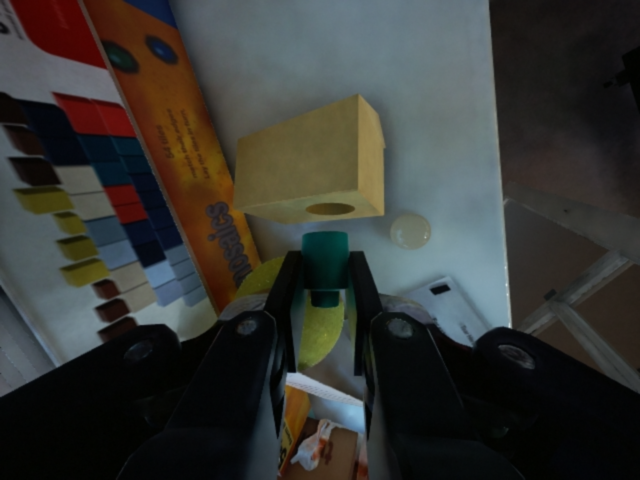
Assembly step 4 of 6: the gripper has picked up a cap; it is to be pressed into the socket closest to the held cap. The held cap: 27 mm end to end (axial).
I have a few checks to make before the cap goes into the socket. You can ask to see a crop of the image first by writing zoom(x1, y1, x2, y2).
zoom(250, 200, 400, 350)
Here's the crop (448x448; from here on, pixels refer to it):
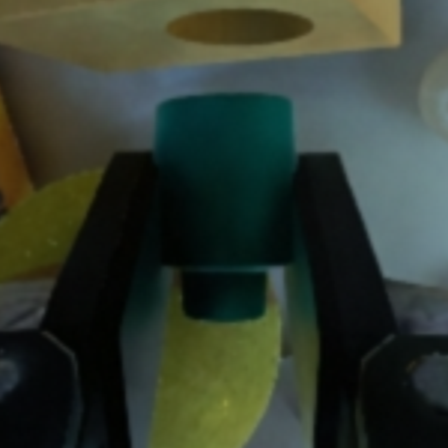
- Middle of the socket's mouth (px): [238, 28]
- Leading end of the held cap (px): [223, 101]
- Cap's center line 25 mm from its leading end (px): [223, 297]
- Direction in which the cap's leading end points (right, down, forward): [0.00, -0.99, 0.12]
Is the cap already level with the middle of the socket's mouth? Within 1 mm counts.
No
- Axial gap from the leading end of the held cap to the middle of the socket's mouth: 10.3 mm
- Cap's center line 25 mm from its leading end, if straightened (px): [219, 297]
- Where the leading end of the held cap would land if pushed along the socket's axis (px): [225, 25]
